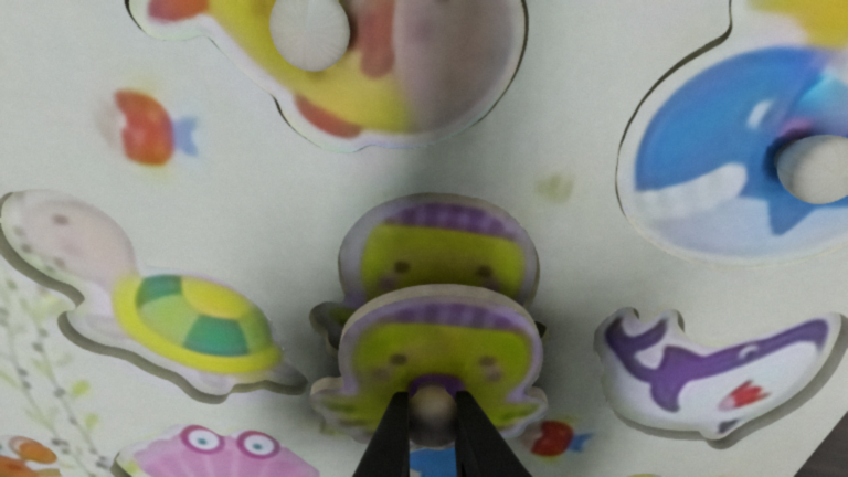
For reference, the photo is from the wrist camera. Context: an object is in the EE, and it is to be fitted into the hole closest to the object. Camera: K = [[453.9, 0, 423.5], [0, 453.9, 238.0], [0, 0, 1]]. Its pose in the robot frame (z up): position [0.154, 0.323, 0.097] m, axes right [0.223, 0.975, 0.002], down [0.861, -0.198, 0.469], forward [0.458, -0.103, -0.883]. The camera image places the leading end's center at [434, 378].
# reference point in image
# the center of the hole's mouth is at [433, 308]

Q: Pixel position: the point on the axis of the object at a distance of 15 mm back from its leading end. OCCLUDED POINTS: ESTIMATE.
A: [437, 434]
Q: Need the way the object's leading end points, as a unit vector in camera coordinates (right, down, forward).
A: [-0.03, -0.57, 0.82]
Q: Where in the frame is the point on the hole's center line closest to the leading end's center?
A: [434, 333]
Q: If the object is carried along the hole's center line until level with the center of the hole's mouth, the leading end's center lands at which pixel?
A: [433, 351]
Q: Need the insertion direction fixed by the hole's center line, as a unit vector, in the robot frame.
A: [0.00, 0.00, -1.00]
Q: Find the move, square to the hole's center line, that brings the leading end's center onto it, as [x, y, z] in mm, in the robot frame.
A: [-13.6, 3.1, 0.0]
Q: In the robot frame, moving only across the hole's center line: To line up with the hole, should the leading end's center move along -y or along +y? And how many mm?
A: +y, 3 mm
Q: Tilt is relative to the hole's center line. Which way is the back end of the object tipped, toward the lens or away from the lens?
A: Away from the lens
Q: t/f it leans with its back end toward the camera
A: false
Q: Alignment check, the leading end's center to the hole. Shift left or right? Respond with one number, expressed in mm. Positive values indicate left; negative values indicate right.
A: 0
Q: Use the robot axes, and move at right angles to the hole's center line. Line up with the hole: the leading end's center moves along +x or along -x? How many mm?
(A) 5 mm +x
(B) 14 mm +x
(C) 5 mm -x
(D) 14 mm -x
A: D
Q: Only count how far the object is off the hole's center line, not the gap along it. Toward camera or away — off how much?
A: 14 mm away from the camera.
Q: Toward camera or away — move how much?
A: 14 mm toward the camera.
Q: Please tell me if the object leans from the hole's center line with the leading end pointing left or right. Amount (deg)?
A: Left, 1.3°
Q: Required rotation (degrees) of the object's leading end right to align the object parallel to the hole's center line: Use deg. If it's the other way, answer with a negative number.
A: +1.3
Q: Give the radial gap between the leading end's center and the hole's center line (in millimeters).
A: 14 mm
